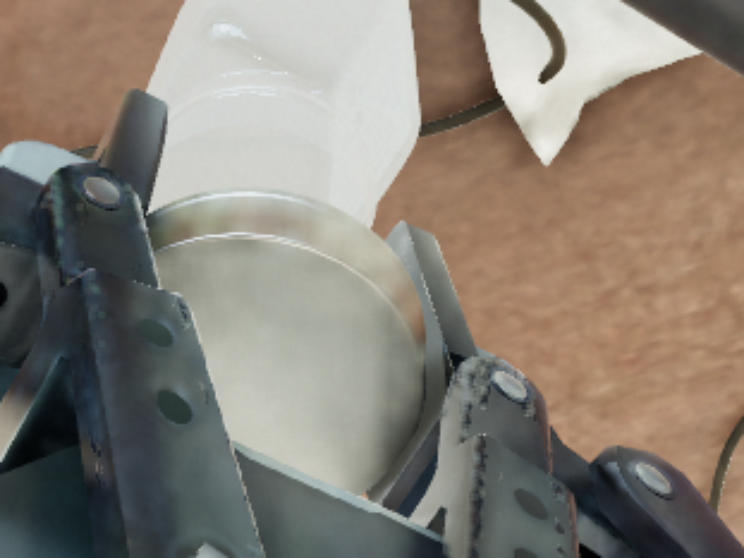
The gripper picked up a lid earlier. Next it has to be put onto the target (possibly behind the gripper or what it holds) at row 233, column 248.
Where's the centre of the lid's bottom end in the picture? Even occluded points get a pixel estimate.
(251, 336)

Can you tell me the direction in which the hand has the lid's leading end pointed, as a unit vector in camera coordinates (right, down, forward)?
[0.05, -0.35, 0.94]

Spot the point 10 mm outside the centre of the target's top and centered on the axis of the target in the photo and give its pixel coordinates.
(243, 272)

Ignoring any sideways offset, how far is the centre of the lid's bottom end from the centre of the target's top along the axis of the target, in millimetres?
23.7 mm

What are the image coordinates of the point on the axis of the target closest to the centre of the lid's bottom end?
(234, 333)

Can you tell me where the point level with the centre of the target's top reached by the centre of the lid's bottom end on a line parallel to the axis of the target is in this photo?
(262, 235)

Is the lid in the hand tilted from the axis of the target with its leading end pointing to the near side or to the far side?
far side

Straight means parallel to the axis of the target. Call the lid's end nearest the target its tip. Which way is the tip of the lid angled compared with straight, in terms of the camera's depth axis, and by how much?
Away from the camera, 2°

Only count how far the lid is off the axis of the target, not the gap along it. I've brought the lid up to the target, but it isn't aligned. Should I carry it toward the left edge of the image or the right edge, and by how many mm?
The left edge, 2.2 mm

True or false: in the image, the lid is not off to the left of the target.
True

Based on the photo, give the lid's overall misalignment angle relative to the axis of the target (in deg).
2
